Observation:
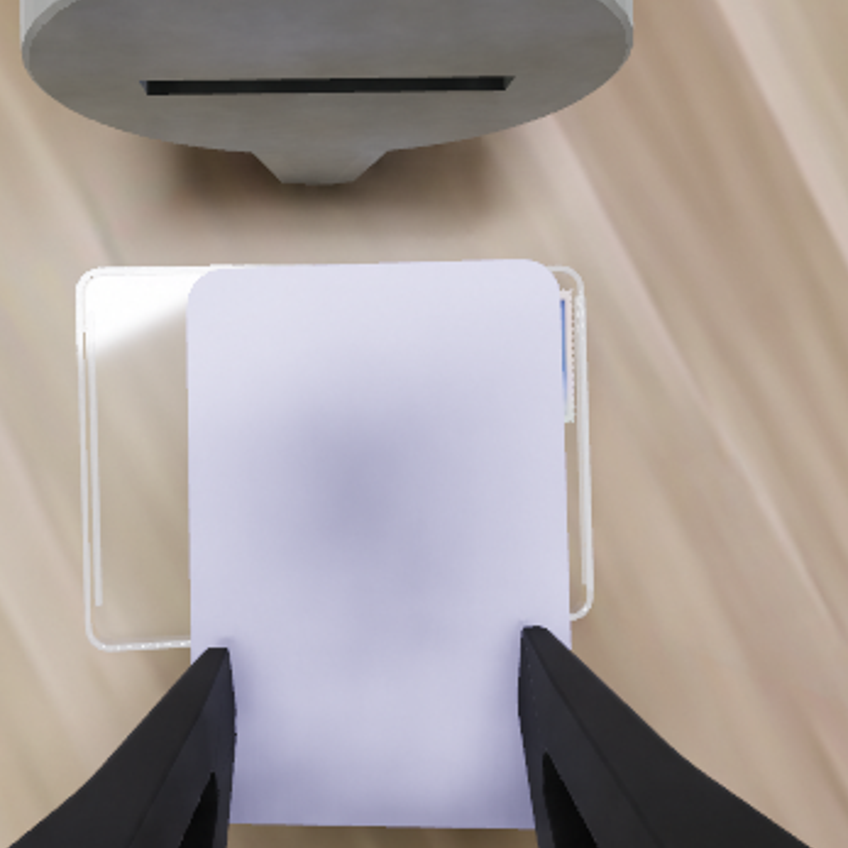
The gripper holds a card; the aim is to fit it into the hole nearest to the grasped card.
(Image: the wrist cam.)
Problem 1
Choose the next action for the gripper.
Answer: Twist the card 6 deg clockwise, as seen from its rear end. Shift the card 5.3 mm left and 7.1 mm away from the camera. Then guide it straight in.
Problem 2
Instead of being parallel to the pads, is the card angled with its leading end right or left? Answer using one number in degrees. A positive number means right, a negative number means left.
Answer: 0
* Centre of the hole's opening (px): [328, 85]
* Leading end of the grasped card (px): [370, 265]
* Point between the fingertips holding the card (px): [374, 673]
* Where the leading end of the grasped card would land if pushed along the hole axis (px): [364, 68]
